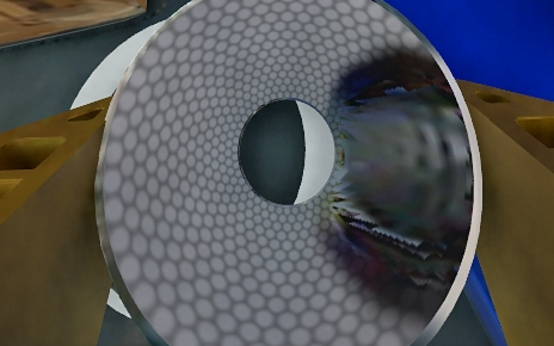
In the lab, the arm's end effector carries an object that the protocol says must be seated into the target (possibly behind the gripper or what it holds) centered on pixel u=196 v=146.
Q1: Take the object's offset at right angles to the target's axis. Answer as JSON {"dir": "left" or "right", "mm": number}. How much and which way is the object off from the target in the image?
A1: {"dir": "right", "mm": 29.0}
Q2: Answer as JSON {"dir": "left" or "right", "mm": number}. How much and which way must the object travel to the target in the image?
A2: {"dir": "left", "mm": 29.0}
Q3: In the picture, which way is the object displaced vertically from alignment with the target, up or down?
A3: Down
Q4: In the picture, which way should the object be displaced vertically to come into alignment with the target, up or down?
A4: Up
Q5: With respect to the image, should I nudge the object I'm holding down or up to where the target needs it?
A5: up
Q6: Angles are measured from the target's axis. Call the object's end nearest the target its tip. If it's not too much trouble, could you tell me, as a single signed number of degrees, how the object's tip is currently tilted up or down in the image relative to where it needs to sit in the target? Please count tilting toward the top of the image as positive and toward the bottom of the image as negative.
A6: -3.1°
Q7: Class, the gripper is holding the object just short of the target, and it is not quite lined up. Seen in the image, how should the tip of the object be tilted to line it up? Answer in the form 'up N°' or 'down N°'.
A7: up 3.1°
